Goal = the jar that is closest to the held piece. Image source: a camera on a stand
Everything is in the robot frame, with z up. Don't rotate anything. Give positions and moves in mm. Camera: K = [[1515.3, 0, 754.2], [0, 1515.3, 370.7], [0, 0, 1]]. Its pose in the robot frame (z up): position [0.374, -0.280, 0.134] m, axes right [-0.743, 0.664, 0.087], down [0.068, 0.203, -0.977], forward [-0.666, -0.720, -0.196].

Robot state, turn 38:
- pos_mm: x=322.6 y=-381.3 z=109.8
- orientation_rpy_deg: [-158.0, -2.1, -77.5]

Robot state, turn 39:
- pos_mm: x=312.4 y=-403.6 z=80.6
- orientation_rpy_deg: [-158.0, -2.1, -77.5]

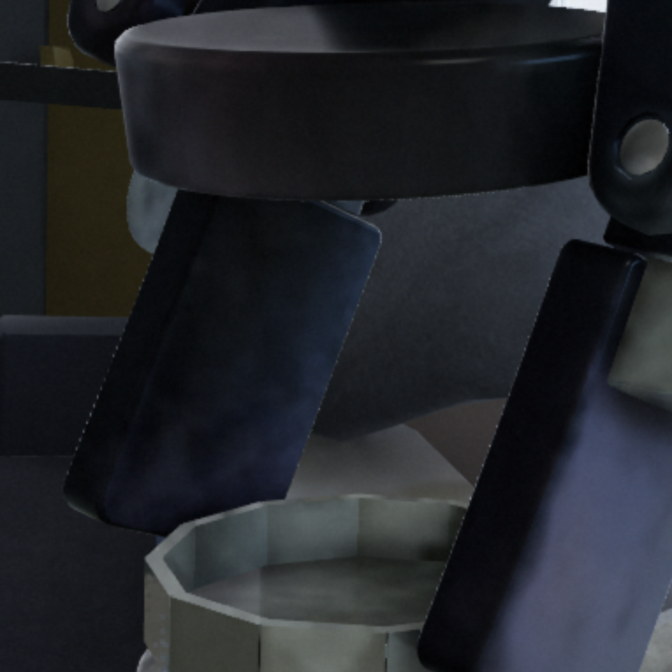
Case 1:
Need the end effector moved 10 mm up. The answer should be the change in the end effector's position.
x=0.0 y=0.0 z=10.0
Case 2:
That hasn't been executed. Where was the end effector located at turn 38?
x=322.6 y=-381.3 z=109.8
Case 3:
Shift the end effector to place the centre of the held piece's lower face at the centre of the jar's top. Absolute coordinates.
x=314.8 y=-401.3 z=43.5
